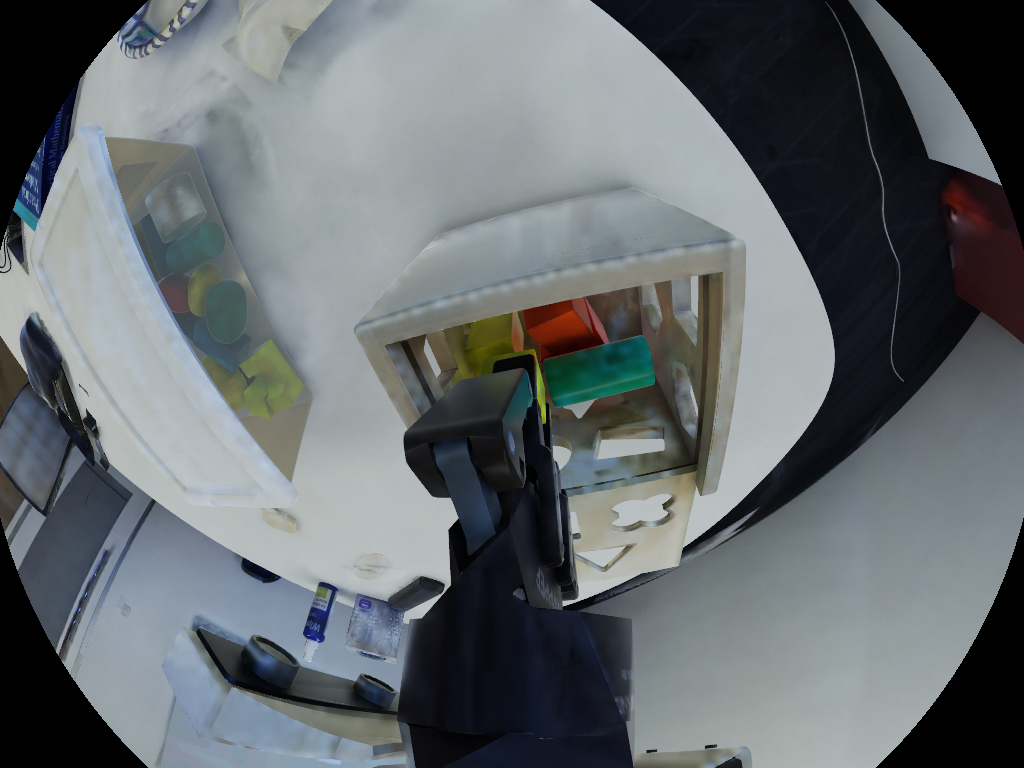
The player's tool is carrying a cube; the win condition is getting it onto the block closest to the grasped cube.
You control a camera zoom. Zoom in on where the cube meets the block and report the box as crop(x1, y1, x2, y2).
crop(440, 260, 630, 450)
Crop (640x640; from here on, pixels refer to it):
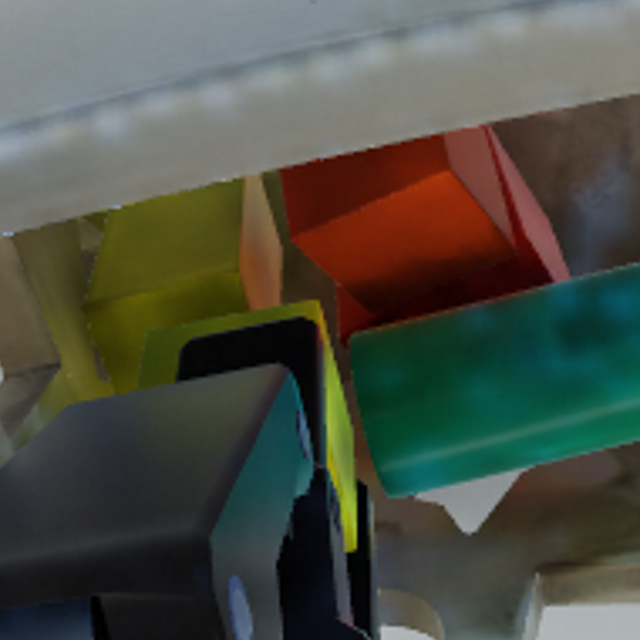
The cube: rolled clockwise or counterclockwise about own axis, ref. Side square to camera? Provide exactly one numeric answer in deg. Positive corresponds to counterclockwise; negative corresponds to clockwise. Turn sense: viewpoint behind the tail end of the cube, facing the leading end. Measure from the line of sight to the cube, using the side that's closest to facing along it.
16.5
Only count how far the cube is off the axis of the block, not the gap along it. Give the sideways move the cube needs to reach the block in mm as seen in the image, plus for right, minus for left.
-12.8 mm
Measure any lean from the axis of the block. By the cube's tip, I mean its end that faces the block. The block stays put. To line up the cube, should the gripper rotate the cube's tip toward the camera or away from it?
Rotate the tip 3.1° away from the camera.
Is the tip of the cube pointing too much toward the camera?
Yes
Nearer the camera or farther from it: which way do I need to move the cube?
Farther from it.
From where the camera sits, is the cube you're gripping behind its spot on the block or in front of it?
In front
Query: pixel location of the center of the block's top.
(181, 356)
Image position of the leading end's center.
(252, 382)
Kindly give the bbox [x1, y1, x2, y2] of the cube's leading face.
[144, 296, 353, 459]
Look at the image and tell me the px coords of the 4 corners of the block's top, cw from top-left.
(78, 308), (237, 271), (280, 404), (130, 434)
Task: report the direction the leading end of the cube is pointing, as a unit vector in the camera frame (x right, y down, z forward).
[0.04, -0.64, 0.77]
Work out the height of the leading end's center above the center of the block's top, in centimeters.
1.04
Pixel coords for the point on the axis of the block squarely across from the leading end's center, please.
(176, 390)
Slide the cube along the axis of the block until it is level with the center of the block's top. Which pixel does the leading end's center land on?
(254, 349)
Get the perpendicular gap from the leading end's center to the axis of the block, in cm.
1.32
